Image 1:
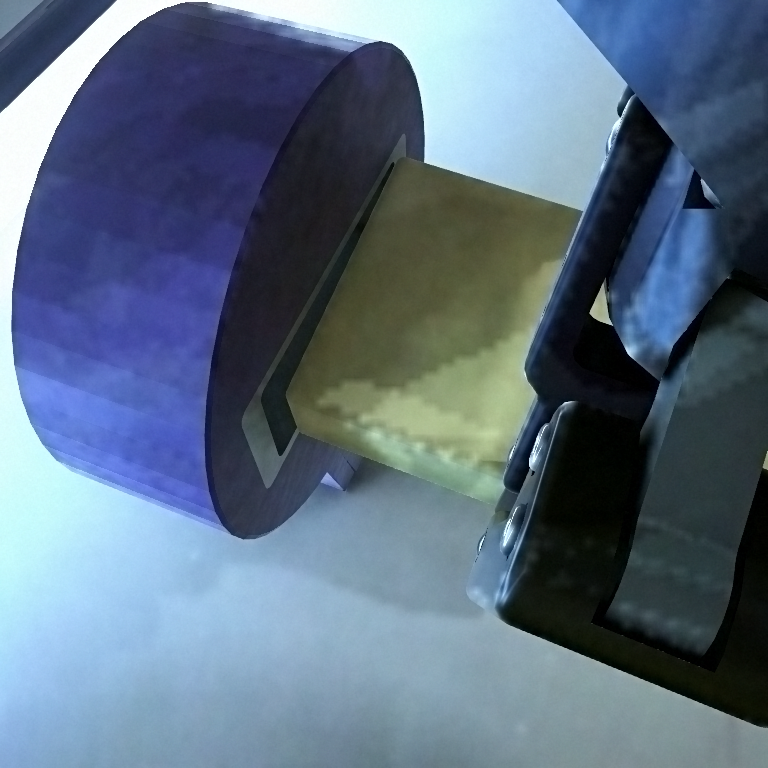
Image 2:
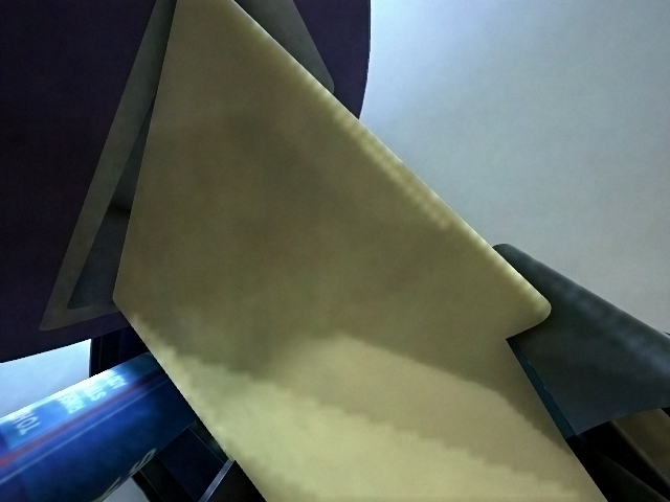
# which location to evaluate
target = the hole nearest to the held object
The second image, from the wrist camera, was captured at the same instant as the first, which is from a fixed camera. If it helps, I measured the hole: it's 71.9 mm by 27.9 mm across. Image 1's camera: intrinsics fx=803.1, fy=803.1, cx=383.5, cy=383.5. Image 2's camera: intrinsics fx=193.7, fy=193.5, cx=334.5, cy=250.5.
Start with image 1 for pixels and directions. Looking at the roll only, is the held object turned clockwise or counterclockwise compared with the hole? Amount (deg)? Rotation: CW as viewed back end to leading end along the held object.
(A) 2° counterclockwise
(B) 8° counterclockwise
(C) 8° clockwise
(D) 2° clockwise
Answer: B
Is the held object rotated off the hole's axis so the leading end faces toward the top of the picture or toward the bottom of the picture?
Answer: up
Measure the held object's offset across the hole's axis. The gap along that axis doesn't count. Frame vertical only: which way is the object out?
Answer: Toward the top
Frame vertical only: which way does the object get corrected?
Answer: Toward the bottom
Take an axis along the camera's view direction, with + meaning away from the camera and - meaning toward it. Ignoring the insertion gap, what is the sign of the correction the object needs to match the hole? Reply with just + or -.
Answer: -
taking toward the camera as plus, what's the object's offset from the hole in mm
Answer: -1 mm
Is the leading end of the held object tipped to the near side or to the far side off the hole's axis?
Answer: near side
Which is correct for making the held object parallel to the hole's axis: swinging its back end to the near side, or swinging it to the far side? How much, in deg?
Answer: near side, 4°
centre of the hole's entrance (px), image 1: [338, 304]
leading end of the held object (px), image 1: [347, 291]
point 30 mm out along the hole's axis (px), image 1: [459, 342]
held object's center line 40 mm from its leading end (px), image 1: [510, 346]
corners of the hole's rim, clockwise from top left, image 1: [394, 158], [397, 236], [280, 459], [259, 397]
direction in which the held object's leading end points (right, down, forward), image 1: [-0.93, -0.33, 0.17]
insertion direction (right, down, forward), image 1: [-0.92, -0.31, 0.23]
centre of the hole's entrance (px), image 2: [192, 207]
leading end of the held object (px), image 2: [195, 198]
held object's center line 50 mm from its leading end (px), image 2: [342, 370]
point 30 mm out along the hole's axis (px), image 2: [265, 304]
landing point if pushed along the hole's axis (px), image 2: [193, 195]
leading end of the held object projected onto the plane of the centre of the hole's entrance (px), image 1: [344, 290]
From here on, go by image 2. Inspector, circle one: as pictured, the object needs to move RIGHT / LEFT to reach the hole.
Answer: Left
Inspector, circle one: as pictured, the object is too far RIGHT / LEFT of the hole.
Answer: Right
